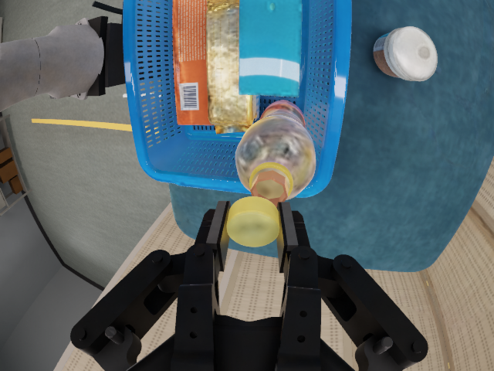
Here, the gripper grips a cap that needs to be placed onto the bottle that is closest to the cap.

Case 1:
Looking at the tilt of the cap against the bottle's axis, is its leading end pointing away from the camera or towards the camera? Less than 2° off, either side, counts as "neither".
towards

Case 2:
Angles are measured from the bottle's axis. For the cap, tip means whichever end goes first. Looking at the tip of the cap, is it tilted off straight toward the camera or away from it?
Toward
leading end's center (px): (253, 214)

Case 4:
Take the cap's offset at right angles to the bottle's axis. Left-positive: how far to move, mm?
-6.0 mm

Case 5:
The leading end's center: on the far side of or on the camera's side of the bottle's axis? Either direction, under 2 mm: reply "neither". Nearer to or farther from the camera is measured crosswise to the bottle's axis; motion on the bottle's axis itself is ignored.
far side

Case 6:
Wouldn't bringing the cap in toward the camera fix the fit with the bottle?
Yes
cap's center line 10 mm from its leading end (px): (253, 226)
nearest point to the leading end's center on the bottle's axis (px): (266, 208)
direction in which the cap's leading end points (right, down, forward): [0.07, -0.59, 0.80]
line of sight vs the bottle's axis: 33°
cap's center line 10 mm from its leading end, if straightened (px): (250, 225)
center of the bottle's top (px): (269, 193)
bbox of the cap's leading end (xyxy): [229, 195, 278, 230]
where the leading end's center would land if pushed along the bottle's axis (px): (257, 200)
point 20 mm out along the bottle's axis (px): (265, 213)
